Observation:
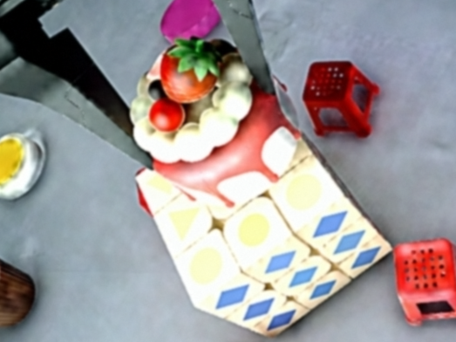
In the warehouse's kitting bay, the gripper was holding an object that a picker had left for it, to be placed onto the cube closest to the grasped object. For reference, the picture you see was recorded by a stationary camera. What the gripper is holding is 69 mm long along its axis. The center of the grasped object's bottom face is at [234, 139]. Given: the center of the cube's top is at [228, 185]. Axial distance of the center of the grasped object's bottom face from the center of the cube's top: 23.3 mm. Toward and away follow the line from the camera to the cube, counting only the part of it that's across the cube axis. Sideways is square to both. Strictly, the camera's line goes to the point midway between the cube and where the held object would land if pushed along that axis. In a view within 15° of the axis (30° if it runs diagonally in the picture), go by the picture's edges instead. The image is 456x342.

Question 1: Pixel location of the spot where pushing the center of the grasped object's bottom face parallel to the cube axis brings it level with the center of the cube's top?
[256, 159]
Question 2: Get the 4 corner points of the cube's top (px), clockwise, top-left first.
[133, 177], [258, 77], [344, 195], [194, 308]
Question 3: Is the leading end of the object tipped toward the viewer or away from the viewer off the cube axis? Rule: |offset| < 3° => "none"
none
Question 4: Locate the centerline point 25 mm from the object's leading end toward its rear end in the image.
[208, 115]
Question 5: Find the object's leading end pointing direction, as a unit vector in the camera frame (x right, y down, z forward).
[0.44, 0.40, 0.80]
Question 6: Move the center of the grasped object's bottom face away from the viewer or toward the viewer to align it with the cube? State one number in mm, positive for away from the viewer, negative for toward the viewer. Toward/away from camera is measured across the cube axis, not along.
2.7
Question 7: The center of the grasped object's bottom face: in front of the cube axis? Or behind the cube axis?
in front
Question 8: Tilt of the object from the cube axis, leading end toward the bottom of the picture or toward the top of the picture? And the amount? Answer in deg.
0°
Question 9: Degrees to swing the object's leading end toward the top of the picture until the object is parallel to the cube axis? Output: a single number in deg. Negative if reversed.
0
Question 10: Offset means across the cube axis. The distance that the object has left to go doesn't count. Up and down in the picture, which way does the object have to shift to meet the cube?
Down
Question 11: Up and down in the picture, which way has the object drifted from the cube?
Up
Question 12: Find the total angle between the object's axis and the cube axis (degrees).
0
